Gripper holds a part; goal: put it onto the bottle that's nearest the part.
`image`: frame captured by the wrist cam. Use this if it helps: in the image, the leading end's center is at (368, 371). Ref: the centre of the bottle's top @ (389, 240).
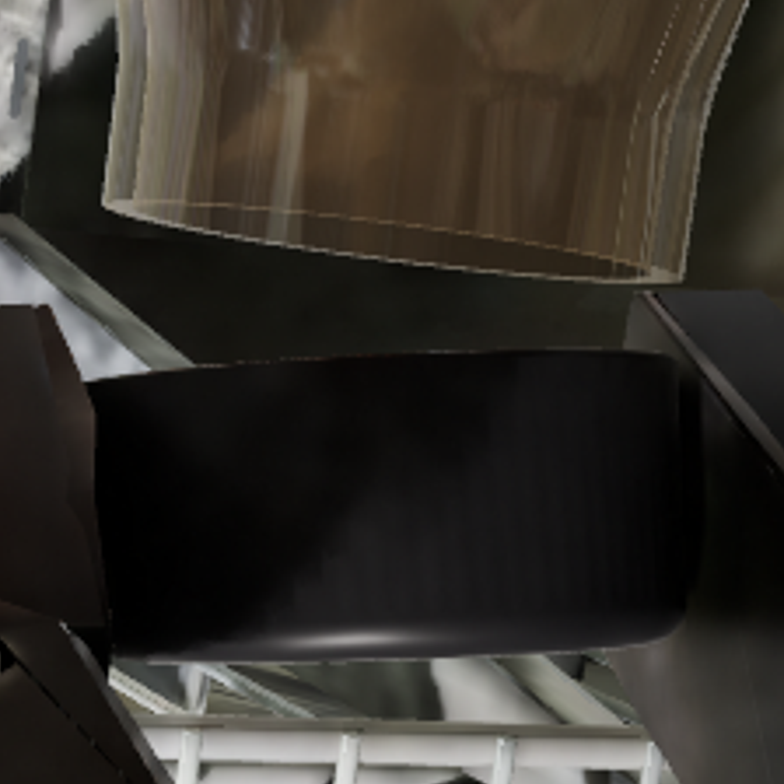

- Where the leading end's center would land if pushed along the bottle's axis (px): (390, 221)

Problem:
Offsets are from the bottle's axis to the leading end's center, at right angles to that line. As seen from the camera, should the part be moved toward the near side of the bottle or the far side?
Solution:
near

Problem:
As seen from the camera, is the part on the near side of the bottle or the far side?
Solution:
far

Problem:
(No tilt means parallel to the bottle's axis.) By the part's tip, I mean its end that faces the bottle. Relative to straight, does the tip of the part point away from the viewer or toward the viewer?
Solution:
away

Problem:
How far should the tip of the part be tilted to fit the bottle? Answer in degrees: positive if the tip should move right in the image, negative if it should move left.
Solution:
+11°

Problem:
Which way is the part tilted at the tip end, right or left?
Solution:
Left
